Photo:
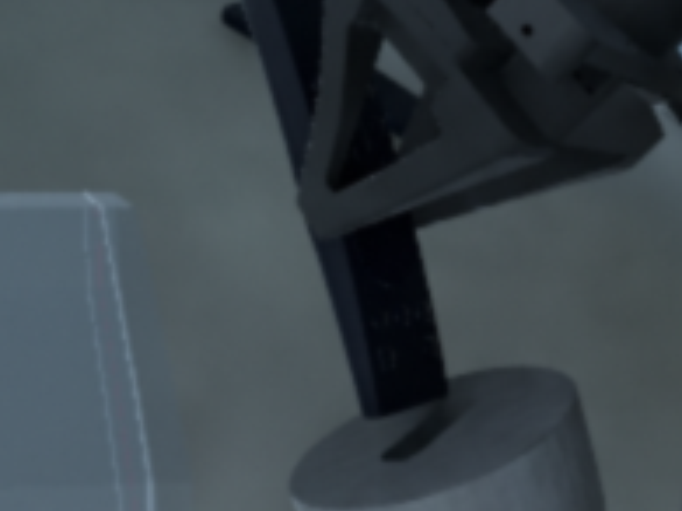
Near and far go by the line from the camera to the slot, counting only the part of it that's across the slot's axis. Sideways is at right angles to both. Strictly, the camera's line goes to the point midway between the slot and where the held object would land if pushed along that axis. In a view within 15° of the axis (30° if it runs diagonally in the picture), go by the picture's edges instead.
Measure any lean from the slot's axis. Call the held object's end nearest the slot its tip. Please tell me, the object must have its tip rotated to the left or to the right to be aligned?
To the right.
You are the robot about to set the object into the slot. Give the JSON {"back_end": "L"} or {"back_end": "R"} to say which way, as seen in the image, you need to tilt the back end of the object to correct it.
{"back_end": "L"}
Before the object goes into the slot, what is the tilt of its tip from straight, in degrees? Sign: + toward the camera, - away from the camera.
+11.8°
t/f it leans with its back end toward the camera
false
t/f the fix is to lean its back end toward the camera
true
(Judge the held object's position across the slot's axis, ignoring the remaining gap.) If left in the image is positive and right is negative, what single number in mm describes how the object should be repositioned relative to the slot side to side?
-5 mm
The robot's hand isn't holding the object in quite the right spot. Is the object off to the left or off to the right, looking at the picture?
It's off to the left.
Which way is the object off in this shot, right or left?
It's off to the left.
